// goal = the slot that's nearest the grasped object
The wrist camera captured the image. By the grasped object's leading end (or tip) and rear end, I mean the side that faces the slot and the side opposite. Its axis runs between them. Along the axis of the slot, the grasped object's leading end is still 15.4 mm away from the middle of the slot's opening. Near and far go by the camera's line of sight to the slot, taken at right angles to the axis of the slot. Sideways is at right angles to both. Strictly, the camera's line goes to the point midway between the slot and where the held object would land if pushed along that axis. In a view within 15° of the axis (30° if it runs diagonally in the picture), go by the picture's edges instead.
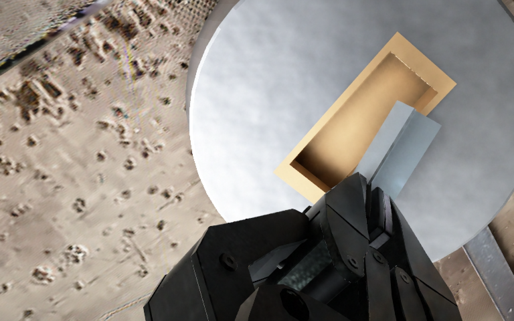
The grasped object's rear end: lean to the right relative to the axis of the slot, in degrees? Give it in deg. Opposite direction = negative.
7

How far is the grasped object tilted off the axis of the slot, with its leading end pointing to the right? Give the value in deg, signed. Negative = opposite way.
-7

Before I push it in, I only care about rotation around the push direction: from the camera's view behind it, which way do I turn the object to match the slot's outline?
Clockwise

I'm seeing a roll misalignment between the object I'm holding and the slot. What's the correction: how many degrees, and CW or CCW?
10° CW

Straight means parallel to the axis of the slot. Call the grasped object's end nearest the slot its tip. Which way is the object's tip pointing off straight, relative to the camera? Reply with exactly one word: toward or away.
away

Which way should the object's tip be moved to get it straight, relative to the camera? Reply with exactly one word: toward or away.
toward

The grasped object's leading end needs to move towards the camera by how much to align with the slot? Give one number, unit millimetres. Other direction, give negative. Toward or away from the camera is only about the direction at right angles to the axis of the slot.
12.0

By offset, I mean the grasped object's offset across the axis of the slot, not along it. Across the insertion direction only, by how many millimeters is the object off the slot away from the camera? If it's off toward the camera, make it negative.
+12.0 mm

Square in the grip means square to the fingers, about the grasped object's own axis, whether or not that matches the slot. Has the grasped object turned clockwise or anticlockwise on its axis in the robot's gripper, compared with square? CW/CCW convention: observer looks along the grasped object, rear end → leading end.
anticlockwise

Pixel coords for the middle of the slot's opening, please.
(361, 129)

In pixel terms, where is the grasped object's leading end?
(380, 174)

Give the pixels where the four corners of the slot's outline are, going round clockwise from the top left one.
(390, 51), (438, 92), (335, 201), (289, 164)

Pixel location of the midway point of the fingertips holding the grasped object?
(343, 213)

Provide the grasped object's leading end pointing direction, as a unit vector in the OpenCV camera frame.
[-0.05, -0.24, 0.97]

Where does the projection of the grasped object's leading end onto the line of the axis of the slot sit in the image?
(368, 142)
